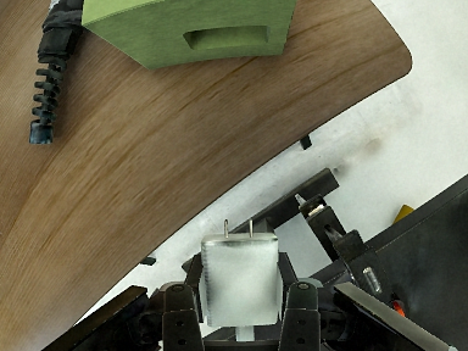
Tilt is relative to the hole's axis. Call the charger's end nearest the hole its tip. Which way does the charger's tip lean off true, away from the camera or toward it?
Away

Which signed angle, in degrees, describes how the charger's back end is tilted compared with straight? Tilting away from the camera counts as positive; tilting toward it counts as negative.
-6°

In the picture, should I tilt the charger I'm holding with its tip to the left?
Yes

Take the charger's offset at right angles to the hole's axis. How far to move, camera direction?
3.4 mm away from the camera.
